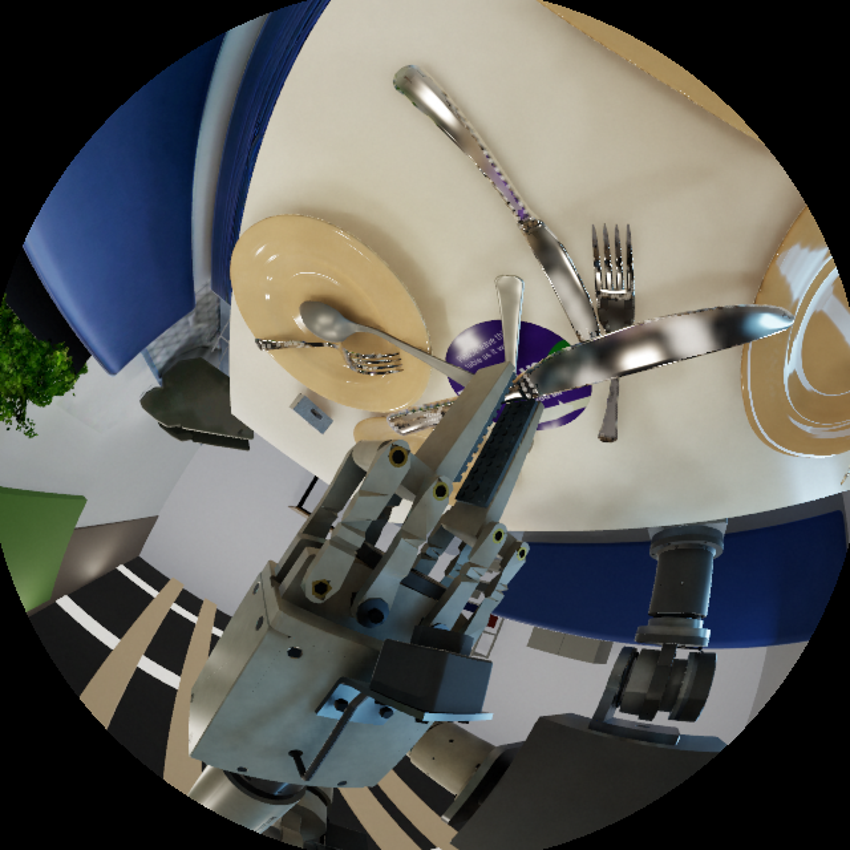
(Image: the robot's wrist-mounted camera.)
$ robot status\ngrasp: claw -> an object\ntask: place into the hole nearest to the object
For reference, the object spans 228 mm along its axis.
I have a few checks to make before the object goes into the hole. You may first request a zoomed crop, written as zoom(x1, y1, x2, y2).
zoom(270, 350, 460, 540)
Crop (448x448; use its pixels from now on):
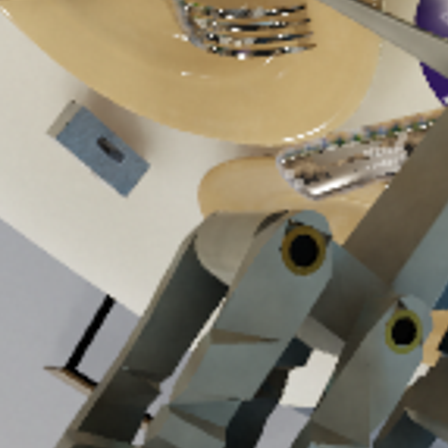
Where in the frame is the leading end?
(288, 178)
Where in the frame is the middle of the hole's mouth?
(110, 149)
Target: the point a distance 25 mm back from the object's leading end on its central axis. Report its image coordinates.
(337, 163)
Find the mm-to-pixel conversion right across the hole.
1.6
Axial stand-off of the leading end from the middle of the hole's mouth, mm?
Hard to tell from nearly end-on: about 204 to 248 mm. A look from the side would settle it.
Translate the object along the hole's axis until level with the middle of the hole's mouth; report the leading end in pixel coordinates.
(108, 130)
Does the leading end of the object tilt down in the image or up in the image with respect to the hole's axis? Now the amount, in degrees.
16° down
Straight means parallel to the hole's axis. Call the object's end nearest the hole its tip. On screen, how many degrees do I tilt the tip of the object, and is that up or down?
16°, up
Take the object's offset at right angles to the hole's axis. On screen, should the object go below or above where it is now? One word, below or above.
below
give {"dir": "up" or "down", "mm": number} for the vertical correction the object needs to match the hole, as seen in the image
{"dir": "down", "mm": 11.6}
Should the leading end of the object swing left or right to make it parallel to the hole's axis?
right
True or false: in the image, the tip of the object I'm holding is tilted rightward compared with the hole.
False
